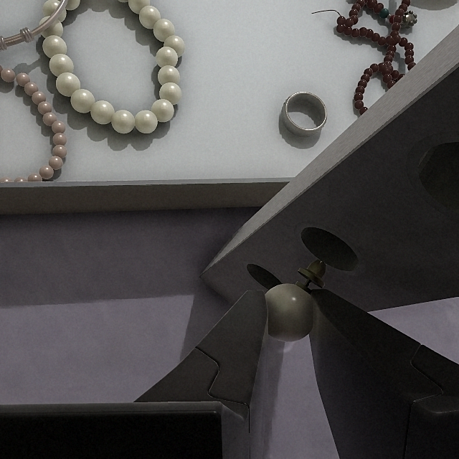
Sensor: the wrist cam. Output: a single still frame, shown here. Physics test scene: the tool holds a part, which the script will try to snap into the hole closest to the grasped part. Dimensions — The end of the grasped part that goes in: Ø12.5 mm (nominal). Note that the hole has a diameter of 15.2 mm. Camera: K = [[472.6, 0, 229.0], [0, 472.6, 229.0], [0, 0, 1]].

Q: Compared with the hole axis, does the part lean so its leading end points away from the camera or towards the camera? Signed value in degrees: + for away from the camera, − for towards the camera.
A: -17

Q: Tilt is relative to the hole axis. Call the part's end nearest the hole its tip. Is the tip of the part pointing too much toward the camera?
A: Yes
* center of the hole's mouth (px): (328,249)
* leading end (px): (322,261)
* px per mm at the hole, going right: 4.4
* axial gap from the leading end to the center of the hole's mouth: 3.5 mm
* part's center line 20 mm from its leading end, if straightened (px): (273,332)
